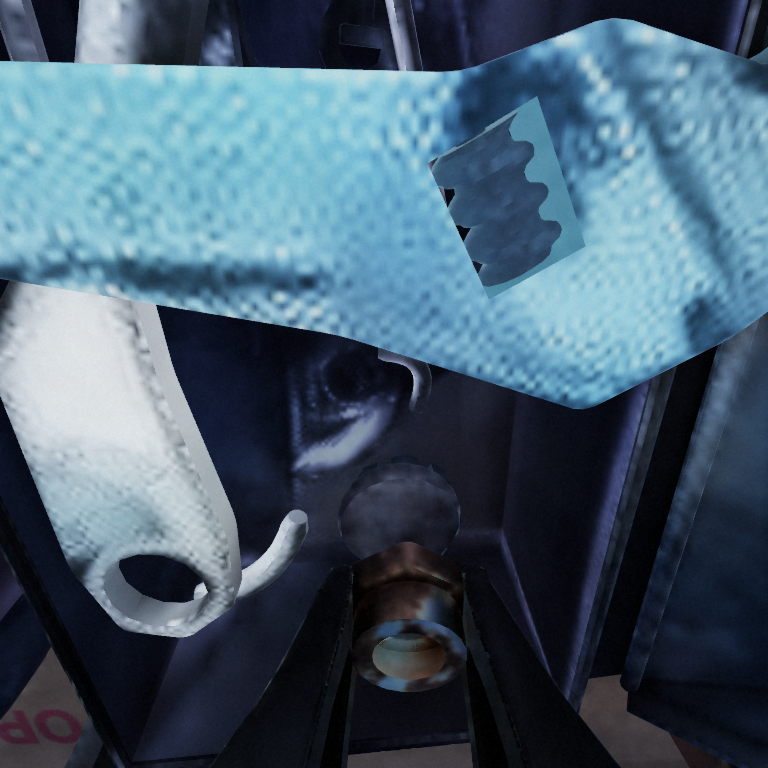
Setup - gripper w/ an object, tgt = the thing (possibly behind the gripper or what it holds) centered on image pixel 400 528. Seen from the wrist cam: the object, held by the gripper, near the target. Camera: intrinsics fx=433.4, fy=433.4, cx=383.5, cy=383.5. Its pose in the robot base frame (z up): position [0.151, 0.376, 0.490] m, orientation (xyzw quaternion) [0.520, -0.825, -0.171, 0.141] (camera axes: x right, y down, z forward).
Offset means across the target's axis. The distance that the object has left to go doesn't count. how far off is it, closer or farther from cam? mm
farther, 2.0 mm
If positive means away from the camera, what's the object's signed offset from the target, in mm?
+2.0 mm
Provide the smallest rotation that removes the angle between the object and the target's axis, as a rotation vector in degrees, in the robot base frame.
[4, -2, 0]
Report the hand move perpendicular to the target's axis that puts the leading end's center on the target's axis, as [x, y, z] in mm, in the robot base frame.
[1.8, -0.7, 0.0]
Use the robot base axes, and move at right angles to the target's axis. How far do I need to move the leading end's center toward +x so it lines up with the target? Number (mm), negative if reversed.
1.8
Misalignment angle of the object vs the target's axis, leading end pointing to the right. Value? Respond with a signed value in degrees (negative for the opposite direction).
4
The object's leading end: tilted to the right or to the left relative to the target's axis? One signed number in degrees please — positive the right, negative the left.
4
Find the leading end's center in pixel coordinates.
[406, 585]
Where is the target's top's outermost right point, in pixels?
[460, 521]
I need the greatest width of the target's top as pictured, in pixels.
119
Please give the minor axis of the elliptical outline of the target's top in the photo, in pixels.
89
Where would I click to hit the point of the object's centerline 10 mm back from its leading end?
[408, 627]
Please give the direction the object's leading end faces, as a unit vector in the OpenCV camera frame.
[0.02, -0.43, 0.90]
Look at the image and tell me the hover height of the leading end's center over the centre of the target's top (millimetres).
15.2
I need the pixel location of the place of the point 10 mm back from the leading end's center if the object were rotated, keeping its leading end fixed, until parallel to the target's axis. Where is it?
[411, 627]
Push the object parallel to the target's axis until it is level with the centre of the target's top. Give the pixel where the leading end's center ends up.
[400, 534]
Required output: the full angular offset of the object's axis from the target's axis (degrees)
4
